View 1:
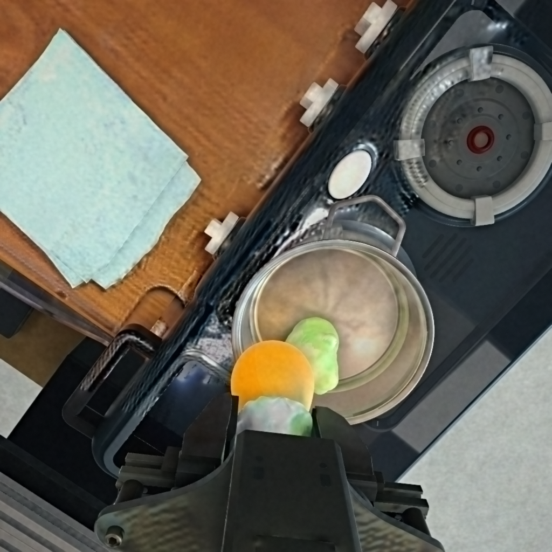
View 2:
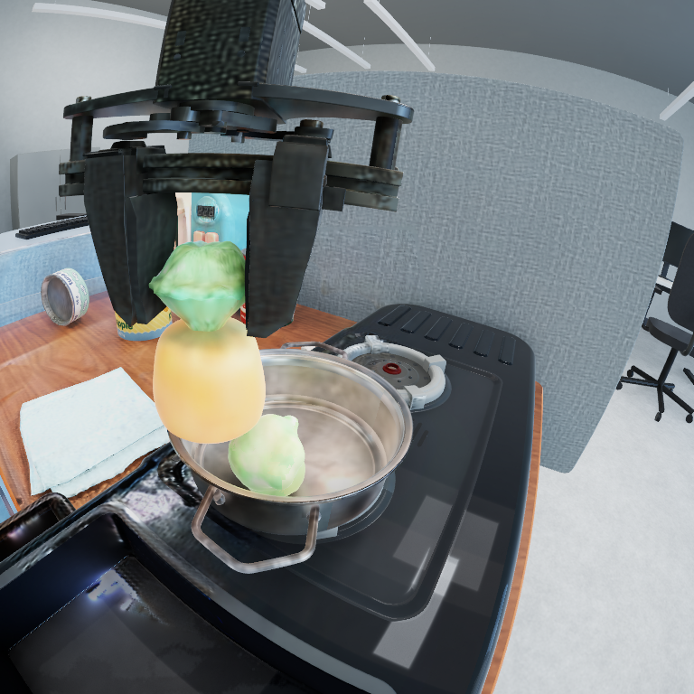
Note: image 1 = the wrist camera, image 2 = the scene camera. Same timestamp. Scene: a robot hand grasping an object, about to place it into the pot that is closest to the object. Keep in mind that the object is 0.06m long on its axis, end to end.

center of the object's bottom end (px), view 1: (272, 373)
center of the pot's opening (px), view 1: (332, 338)
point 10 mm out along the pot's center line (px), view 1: (334, 347)
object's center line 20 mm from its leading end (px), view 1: (272, 395)
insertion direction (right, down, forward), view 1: [0.01, -0.27, 0.96]
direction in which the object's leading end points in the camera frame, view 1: [-0.01, -0.29, 0.96]
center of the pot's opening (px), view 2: (291, 405)
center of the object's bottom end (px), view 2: (211, 411)
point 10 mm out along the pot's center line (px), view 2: (292, 384)
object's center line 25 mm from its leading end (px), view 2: (206, 349)
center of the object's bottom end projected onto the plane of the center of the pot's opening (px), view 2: (213, 427)
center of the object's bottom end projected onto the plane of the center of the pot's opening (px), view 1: (272, 366)

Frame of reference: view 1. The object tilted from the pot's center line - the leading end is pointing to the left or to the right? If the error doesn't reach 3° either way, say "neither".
neither

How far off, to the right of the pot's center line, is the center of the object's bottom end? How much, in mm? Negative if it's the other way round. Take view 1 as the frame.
-31

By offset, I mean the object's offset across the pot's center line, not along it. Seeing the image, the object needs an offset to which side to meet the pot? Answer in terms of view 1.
The right

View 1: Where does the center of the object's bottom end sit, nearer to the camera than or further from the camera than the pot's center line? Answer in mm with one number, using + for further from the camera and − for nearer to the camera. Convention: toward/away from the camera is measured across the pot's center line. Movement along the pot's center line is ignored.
12

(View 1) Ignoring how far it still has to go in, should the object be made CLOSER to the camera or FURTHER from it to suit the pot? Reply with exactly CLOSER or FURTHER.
CLOSER
